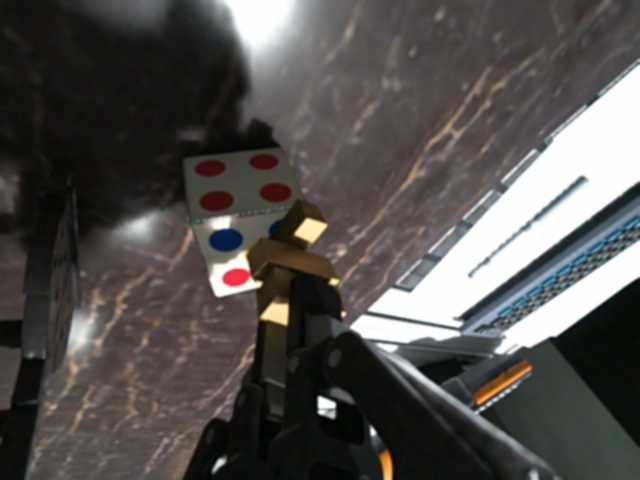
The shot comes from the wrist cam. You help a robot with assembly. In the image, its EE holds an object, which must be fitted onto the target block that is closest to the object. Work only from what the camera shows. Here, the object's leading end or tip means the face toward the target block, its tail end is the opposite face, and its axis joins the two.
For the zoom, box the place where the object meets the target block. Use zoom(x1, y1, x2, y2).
zoom(210, 220, 350, 360)
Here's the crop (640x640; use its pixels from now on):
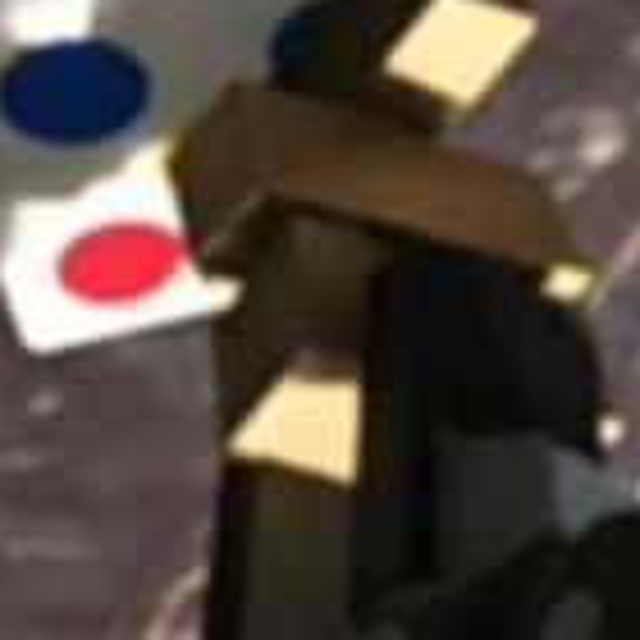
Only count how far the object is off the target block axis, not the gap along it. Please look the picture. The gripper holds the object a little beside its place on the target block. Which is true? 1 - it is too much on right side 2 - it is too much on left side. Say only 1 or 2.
2
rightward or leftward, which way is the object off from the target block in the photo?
leftward
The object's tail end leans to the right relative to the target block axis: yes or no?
no
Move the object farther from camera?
No
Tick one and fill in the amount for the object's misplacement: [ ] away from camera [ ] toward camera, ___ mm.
Away from camera, 2.5 mm
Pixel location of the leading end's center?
(407, 315)
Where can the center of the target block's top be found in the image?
(402, 276)
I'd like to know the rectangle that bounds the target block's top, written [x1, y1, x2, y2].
[185, 183, 595, 353]
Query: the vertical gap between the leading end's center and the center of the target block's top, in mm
2.8 mm
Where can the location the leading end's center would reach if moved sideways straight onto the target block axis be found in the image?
(410, 298)
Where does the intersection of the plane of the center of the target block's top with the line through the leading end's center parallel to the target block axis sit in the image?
(400, 293)
